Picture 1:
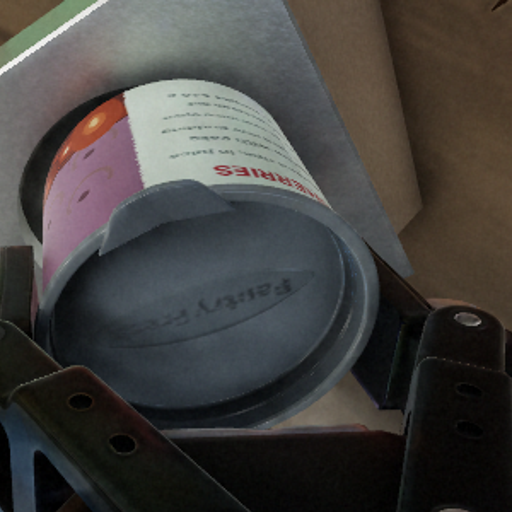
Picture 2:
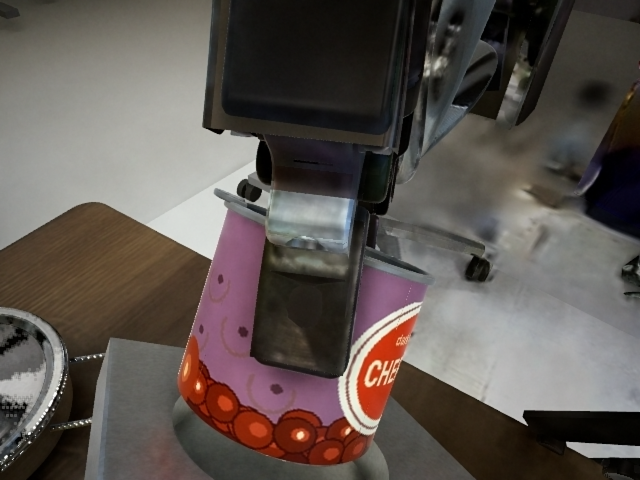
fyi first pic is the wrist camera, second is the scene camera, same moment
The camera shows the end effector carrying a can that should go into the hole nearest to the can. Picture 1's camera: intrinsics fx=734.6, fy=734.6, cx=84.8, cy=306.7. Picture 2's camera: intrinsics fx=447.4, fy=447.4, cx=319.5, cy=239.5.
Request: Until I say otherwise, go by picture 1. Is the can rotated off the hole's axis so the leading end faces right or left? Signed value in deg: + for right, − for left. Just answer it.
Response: -1
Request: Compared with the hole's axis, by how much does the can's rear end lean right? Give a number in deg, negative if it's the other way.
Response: 1
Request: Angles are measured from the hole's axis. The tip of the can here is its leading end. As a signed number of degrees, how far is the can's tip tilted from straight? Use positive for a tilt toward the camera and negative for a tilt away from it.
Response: +3°
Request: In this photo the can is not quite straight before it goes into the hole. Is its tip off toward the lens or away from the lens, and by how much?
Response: Toward the lens, 3°
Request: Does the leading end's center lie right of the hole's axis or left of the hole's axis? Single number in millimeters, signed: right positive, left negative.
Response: 6.5
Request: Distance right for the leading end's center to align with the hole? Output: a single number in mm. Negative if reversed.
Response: -6.5
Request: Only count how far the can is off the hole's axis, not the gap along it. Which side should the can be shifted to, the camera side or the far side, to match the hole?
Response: The far side, 4.5 mm.
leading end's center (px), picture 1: (167, 196)
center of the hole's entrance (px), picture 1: (143, 207)
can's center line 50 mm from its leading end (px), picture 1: (204, 330)
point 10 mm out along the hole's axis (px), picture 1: (147, 227)
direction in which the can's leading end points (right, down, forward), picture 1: [-0.06, -0.65, 0.76]
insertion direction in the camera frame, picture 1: [-0.04, -0.61, 0.79]
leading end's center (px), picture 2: (274, 402)
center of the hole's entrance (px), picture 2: (283, 432)
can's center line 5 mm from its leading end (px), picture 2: (279, 388)
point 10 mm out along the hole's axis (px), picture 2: (293, 401)
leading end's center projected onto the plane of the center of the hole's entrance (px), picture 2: (269, 417)
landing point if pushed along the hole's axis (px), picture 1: (164, 186)
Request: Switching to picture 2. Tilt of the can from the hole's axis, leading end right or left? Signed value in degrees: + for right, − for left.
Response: -2
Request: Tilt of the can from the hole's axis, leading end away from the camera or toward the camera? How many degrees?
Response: toward, 1°
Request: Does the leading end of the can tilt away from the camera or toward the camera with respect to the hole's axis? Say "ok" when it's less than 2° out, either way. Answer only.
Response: ok
